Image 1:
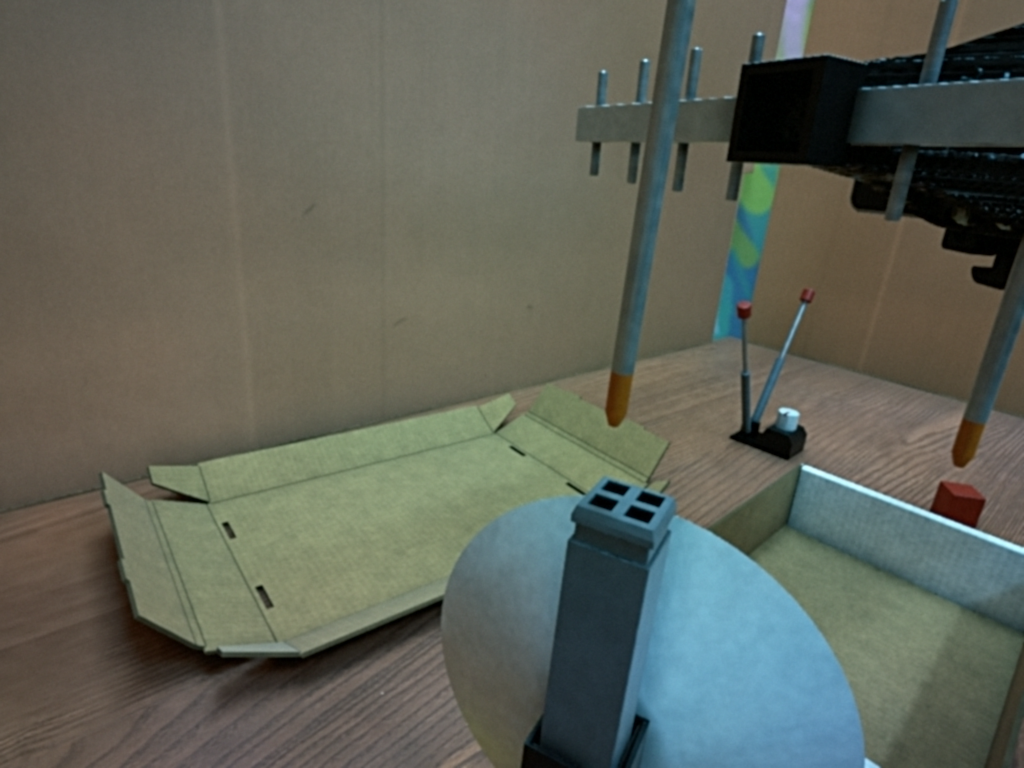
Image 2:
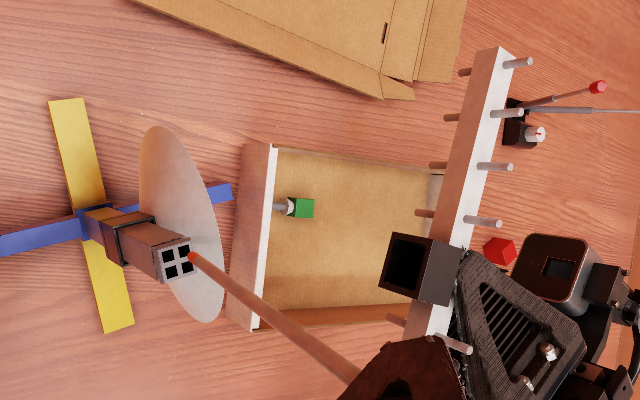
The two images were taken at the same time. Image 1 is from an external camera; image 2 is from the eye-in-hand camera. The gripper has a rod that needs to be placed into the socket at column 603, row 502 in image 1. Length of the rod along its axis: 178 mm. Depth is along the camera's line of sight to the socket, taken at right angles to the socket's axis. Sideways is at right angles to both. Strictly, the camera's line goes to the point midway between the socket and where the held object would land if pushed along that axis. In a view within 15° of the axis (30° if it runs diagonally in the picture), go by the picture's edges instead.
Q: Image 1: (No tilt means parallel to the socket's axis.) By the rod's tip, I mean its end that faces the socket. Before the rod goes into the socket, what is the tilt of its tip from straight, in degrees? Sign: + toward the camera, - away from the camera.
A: -4°

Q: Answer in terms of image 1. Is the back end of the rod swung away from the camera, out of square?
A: No

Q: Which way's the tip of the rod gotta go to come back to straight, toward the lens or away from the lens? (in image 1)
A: Toward

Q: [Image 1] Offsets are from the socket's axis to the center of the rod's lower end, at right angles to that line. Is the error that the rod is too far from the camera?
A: Yes
